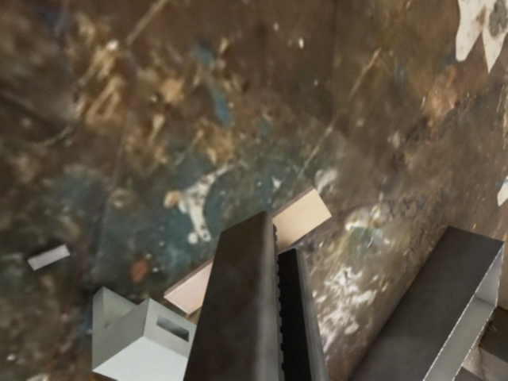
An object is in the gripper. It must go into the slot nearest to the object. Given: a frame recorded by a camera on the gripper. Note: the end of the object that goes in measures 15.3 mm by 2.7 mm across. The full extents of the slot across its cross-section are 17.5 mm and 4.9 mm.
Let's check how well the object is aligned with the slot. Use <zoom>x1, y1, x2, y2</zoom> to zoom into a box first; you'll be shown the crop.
<zoom>140, 260, 240, 360</zoom>
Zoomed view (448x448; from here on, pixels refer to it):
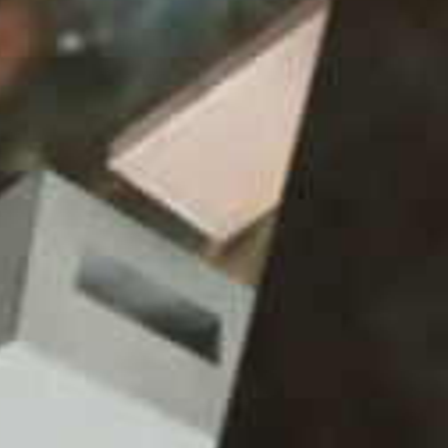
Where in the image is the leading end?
[165, 194]
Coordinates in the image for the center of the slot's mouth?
[151, 304]
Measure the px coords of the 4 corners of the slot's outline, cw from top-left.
[81, 238], [220, 317], [219, 367], [74, 289]
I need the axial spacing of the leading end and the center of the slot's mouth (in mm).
3.6
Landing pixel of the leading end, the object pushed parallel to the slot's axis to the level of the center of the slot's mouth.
[136, 214]
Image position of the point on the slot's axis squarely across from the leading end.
[182, 283]
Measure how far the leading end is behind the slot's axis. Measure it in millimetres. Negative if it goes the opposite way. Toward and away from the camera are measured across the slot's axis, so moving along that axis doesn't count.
4.1
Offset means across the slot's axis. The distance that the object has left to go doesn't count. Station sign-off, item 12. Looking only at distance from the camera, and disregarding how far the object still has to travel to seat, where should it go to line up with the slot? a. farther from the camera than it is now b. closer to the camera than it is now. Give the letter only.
b
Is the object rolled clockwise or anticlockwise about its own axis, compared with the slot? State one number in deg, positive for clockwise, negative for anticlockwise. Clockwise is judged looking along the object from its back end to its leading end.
1
